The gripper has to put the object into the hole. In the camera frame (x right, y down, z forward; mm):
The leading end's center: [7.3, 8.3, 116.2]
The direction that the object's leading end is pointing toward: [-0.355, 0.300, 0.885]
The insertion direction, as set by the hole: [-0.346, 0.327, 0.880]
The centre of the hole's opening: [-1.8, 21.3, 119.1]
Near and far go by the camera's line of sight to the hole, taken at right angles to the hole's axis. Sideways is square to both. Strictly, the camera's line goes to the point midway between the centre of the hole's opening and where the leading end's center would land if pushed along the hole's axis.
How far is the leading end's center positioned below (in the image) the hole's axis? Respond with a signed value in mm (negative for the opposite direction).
-6.2

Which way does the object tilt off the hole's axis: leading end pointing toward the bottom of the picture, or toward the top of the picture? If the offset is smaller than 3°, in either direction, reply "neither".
neither

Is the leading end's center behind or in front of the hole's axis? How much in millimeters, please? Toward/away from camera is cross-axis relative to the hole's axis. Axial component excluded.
Behind, 11.0 mm
